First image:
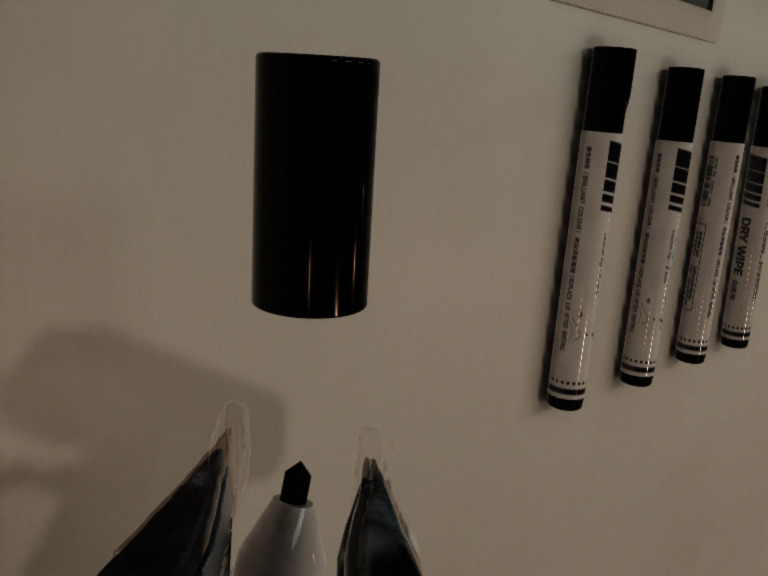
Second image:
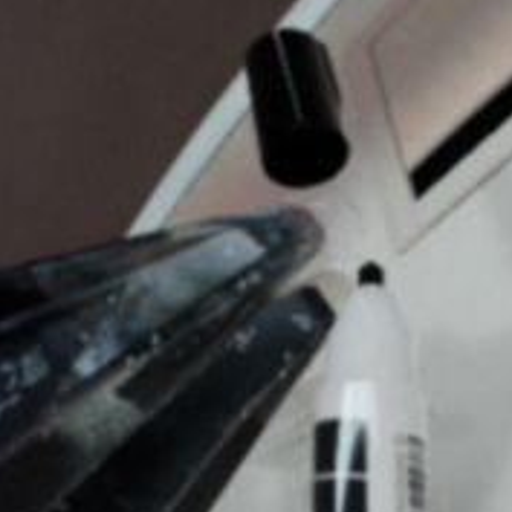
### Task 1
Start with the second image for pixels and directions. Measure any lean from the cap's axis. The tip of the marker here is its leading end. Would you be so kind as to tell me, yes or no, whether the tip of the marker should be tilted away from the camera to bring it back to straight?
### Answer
Yes
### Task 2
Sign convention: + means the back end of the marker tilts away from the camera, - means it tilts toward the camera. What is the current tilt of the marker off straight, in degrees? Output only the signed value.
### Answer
+8
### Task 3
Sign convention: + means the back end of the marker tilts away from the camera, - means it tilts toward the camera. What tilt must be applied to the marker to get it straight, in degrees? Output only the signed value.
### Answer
-8
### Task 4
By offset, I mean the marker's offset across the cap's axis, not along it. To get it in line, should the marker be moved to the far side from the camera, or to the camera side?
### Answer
To the camera side, 0.9 mm.
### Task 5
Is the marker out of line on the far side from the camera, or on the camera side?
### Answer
On the far side from the camera, 0.9 mm.
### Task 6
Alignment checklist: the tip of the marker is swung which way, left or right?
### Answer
right
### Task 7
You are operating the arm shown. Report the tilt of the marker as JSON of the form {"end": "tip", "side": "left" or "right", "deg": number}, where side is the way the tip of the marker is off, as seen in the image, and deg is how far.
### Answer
{"end": "tip", "side": "right", "deg": 13}
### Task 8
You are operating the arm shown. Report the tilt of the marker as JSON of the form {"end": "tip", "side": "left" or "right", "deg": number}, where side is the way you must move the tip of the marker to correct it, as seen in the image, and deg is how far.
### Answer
{"end": "tip", "side": "left", "deg": 13}
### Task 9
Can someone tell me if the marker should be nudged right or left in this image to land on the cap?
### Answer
It should be nudged left.
